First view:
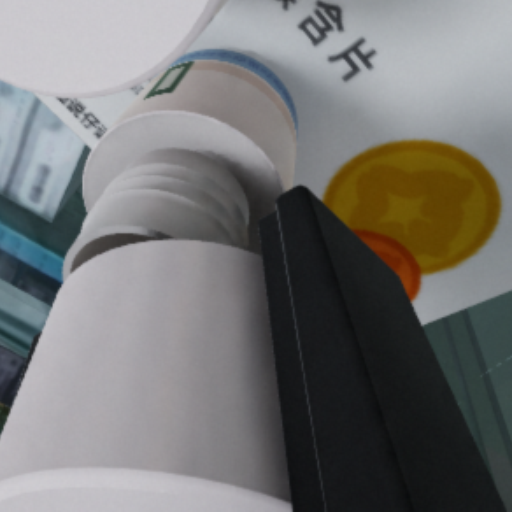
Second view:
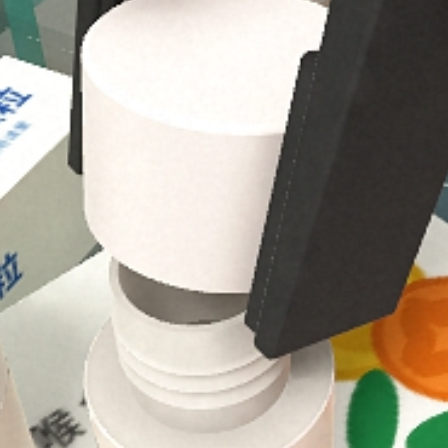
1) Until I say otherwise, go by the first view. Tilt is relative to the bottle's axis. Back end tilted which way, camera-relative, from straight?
Away from the camera.

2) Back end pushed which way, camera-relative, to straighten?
Toward the camera.

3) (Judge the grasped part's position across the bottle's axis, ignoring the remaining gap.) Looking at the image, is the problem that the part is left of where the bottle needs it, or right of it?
It's right of it.

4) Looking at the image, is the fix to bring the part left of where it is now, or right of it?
The fix is to bring it left.

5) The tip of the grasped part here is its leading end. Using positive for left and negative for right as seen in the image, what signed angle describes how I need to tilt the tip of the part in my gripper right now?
-9°
